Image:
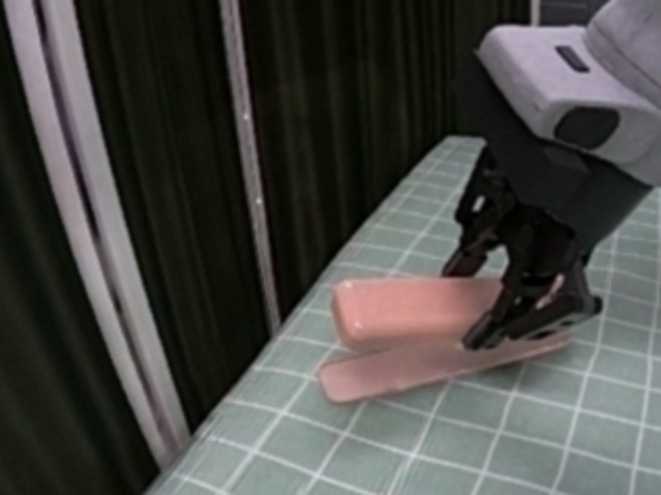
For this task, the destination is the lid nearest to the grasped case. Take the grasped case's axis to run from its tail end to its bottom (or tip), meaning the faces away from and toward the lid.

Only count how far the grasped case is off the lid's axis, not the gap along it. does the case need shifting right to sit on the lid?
no
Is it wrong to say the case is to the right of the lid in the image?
No
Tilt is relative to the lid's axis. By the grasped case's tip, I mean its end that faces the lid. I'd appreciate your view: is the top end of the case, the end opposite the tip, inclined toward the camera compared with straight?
Yes
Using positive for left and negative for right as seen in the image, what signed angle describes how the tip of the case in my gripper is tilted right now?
23°
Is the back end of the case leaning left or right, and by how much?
Right, 23°
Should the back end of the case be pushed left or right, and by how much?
Left, 23°
